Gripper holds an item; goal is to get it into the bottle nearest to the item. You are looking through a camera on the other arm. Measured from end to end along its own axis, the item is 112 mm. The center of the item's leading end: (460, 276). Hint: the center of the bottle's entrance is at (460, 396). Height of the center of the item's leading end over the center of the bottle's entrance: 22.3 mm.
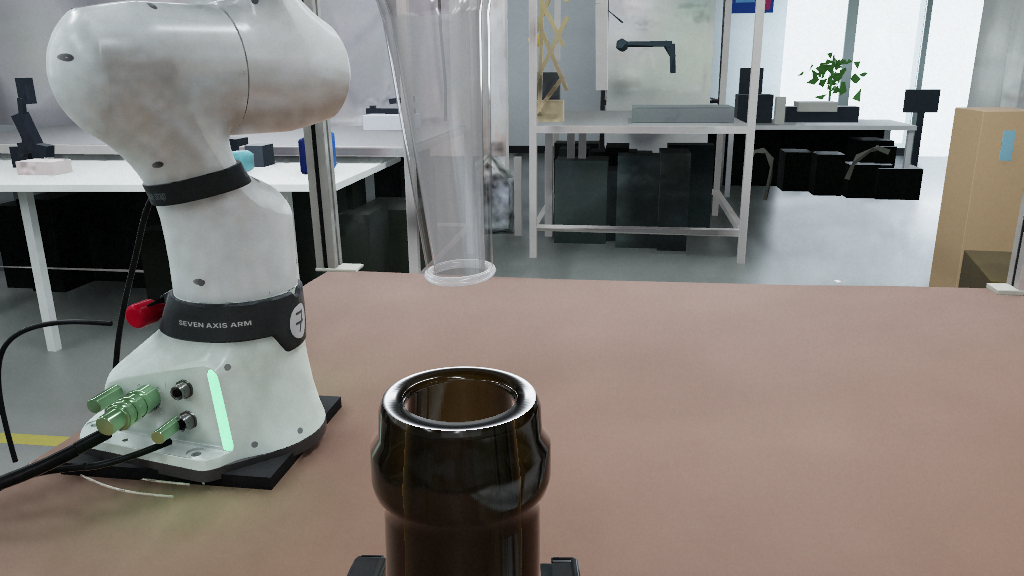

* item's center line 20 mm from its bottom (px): (449, 160)
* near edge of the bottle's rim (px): (460, 421)
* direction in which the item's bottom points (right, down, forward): [0.07, 0.95, 0.31]
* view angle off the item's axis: 73°
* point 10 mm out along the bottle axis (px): (458, 344)
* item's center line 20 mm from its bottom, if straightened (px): (457, 159)
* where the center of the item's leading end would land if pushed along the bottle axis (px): (464, 396)
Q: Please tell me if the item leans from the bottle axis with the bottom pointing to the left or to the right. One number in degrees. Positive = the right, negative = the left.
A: +4
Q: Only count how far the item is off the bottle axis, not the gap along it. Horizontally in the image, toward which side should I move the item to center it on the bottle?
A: The left.
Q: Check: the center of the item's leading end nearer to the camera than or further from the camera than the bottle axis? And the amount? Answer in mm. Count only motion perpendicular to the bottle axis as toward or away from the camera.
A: 0.1 mm nearer
